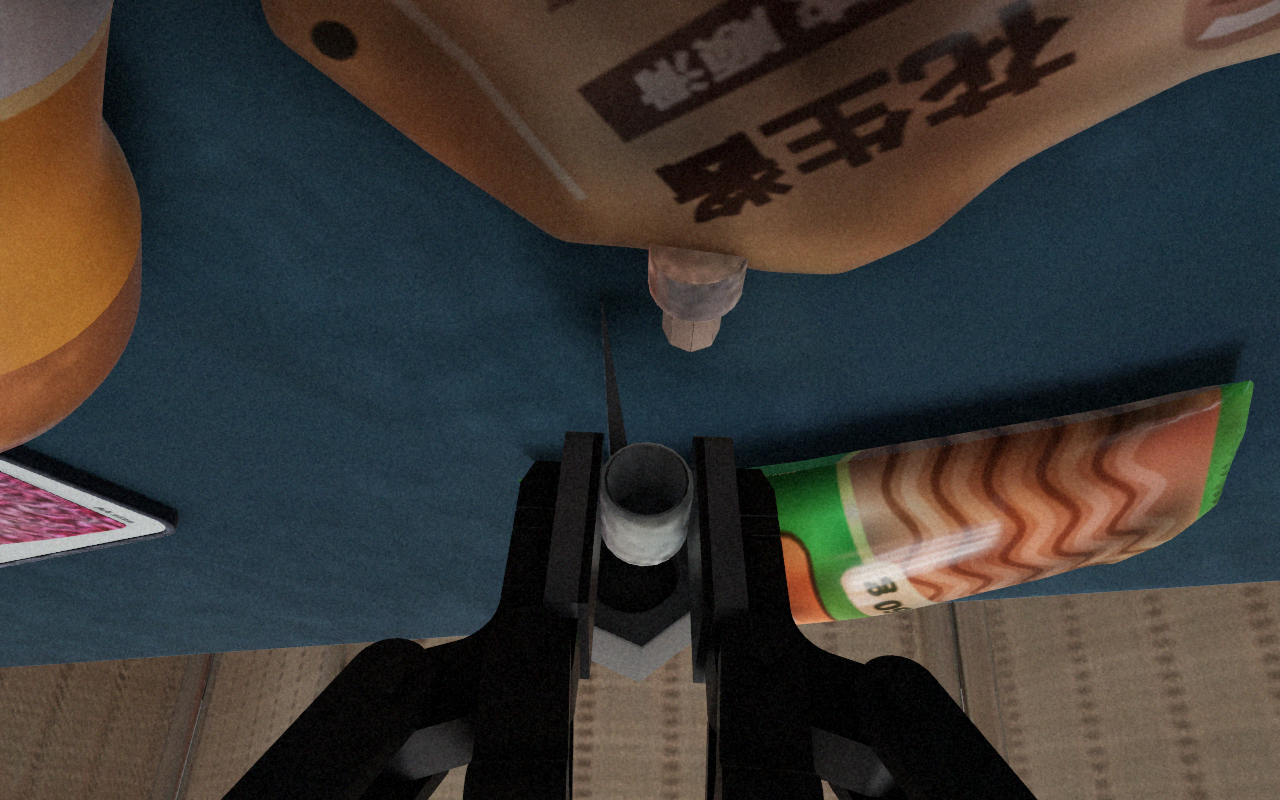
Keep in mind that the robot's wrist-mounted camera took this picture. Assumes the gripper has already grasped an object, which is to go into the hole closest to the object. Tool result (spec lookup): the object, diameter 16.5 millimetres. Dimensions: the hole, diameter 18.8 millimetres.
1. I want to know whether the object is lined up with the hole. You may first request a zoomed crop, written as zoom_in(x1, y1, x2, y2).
zoom_in(540, 430, 810, 700)
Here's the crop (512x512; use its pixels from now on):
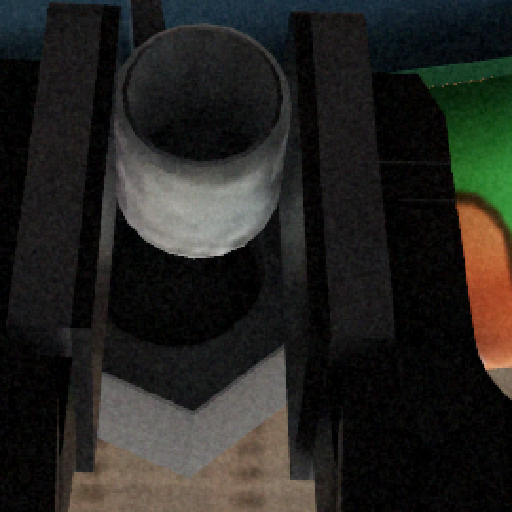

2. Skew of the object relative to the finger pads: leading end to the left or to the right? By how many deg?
0°

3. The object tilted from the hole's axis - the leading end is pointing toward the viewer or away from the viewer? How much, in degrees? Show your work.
If it were straight, the object would be seen about 20° from end-on
It's seen about 26° from end-on
Its tail end leans 26 - 20 = 6° away from the viewer, so its leading end points toward the viewer
Answer: Toward, 6°

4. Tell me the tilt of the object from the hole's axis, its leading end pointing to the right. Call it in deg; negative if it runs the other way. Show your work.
Leading end at [197, 187]
10 mm back along its center line: [199, 141]
If it were straight, that would be at [199, 150]
The difference has a component of 0.1 px to the right
At about 10.52 px/mm, that's 0.1 / 10.52 = 0.0 mm
Its tail end leans asin(0.0 / 10) = 0° that way
Answer: 0

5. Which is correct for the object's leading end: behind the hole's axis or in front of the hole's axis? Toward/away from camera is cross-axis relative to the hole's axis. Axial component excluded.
Behind

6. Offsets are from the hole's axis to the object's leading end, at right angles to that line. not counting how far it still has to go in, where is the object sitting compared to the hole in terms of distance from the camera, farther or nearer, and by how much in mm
farther, 4.7 mm

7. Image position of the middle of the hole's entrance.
[175, 255]

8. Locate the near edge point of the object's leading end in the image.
[194, 263]

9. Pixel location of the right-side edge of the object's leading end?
[279, 190]

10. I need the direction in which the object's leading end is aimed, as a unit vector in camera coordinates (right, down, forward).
[-0.02, 0.56, 0.83]

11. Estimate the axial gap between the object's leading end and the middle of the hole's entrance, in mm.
7.6 mm

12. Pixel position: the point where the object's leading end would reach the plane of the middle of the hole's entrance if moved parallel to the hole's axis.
[195, 212]
